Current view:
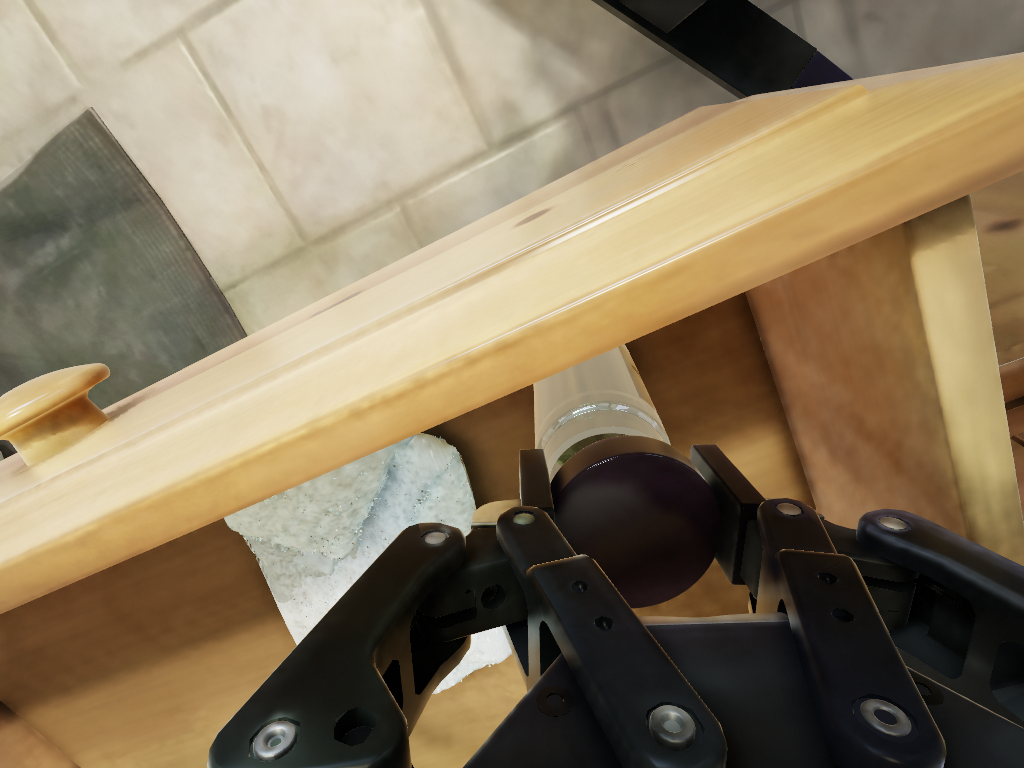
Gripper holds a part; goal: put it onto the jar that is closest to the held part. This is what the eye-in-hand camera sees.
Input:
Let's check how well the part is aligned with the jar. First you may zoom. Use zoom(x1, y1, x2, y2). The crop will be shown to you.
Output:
zoom(450, 320, 760, 630)
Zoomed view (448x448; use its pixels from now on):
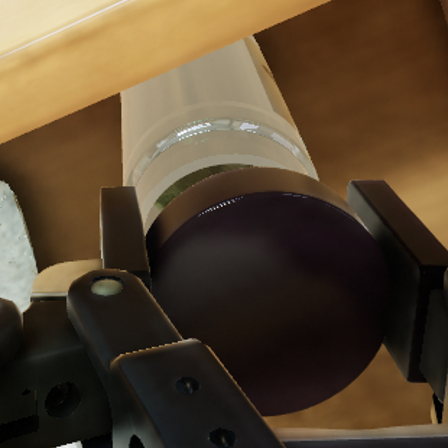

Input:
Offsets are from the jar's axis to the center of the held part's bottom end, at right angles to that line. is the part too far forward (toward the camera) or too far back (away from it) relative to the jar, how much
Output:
too far back, 1.6 mm

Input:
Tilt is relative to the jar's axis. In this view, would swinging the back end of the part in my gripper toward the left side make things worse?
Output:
No

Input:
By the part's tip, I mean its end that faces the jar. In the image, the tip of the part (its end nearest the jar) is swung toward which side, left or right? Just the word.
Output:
left

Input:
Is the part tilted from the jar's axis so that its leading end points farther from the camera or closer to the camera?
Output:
farther

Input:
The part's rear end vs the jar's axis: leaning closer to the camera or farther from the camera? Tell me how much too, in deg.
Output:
closer, 7 deg
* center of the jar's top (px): [228, 240]
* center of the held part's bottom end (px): [253, 276]
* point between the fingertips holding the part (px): [238, 225]
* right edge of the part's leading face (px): [370, 249]
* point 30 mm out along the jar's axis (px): [250, 343]
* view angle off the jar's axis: 34 deg
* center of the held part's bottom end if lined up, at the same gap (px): [235, 272]
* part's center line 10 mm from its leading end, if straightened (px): [261, 311]
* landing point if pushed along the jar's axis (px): [245, 244]
